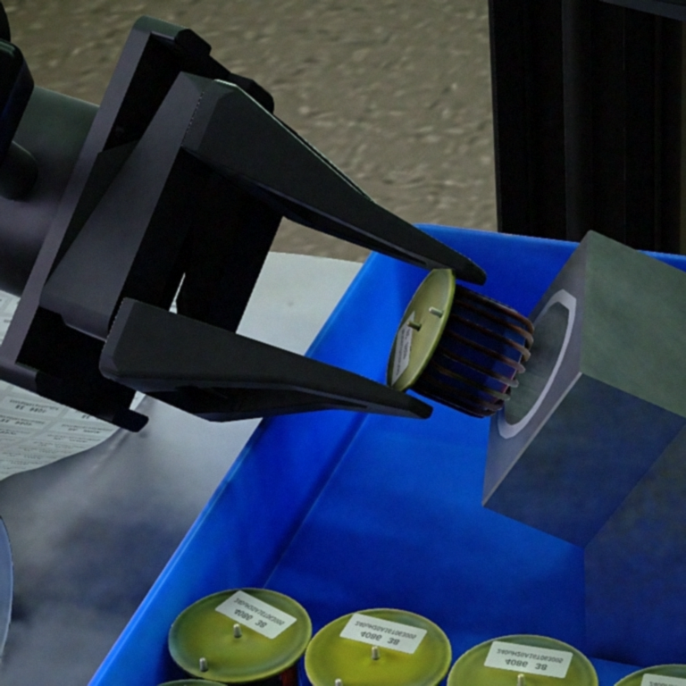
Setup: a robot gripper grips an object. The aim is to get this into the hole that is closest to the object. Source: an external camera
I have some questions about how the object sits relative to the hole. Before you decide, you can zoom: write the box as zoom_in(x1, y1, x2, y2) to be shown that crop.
zoom_in(360, 230, 630, 500)
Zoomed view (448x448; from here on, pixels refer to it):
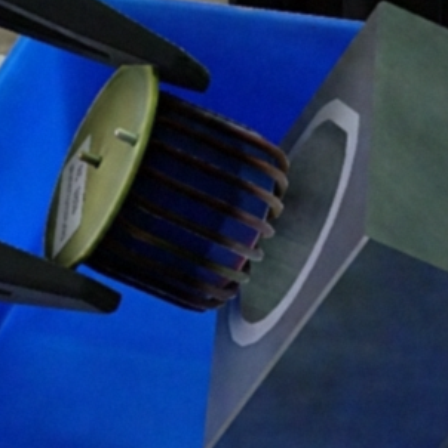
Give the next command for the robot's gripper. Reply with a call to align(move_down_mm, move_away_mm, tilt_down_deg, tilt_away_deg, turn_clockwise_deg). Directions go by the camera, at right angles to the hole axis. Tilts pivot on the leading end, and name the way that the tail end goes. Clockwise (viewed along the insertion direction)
align(-4.1, -12.8, 0, 3, 0)
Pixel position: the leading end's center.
(249, 228)
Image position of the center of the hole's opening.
(292, 218)
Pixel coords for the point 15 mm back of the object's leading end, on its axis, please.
(163, 191)
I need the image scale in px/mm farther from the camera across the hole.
1.8
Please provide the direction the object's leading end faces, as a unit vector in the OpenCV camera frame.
[0.89, 0.38, 0.25]
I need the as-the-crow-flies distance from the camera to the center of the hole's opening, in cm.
55.0 cm
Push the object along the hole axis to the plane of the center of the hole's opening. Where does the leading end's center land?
(261, 233)
